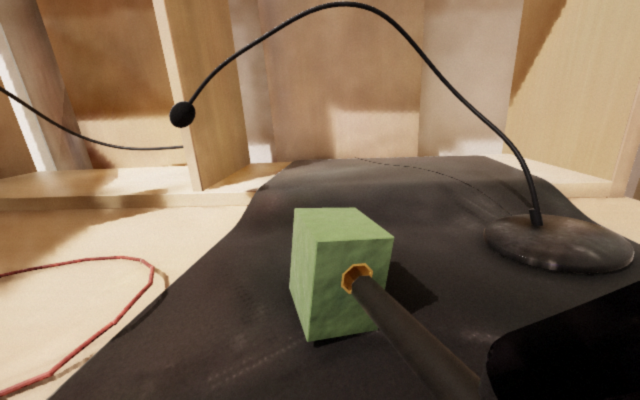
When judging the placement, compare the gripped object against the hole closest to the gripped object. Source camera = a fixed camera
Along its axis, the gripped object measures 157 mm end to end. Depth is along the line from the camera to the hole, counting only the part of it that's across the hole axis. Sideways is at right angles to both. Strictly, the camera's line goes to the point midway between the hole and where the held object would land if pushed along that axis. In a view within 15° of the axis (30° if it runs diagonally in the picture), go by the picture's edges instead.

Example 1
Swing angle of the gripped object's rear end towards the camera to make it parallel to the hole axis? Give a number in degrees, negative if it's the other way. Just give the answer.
-8
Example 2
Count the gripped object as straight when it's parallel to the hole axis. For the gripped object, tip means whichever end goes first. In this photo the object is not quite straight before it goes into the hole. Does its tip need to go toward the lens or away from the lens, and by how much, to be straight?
Toward the lens, 8°
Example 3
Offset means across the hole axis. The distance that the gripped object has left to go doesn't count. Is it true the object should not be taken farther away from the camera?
Yes
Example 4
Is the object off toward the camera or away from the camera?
away from the camera
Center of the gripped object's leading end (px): [362, 286]
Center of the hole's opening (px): [357, 278]
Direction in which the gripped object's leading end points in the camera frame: [-0.27, -0.14, 0.95]
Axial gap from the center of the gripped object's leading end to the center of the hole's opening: 3.4 mm
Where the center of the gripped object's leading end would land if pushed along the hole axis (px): [359, 283]
